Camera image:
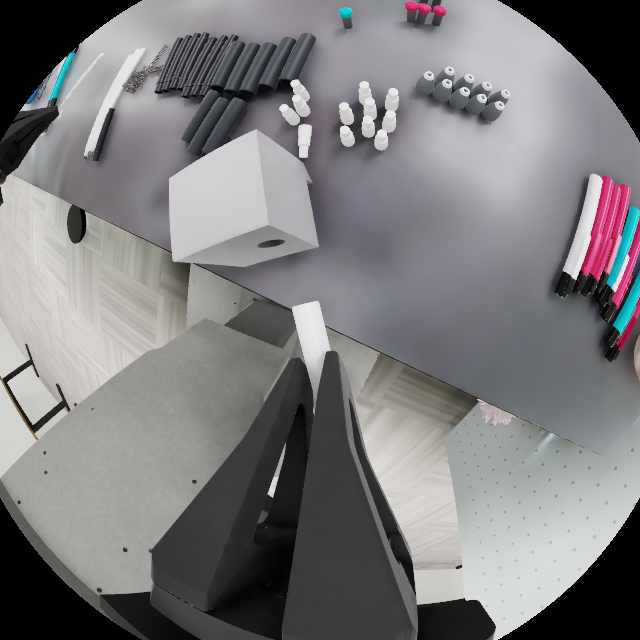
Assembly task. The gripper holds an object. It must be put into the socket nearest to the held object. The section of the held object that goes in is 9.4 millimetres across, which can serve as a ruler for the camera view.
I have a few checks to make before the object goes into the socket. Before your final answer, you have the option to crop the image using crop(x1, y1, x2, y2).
crop(210, 190, 430, 410)
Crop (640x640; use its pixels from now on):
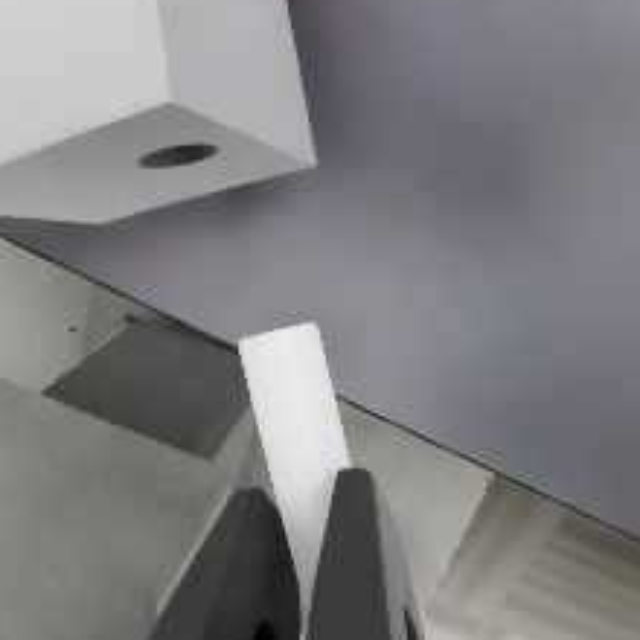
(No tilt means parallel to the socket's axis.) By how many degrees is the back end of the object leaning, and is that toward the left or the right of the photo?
3°, toward the right.
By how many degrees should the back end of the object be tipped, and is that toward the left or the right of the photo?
3°, toward the left.
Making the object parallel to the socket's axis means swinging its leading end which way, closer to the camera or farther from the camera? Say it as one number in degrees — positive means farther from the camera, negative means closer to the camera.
-2
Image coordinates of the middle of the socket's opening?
[178, 156]
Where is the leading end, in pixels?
[276, 331]
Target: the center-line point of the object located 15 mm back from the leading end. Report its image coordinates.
[306, 454]
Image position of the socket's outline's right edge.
[219, 149]
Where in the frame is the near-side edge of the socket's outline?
[174, 146]
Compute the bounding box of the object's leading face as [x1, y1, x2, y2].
[237, 321, 316, 341]
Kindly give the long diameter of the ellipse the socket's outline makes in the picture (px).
83
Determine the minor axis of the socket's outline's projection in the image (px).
20
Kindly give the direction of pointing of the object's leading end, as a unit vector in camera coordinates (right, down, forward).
[-0.23, -0.97, -0.06]
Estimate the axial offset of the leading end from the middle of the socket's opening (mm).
23.2
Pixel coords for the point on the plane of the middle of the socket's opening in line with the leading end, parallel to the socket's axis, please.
[243, 140]
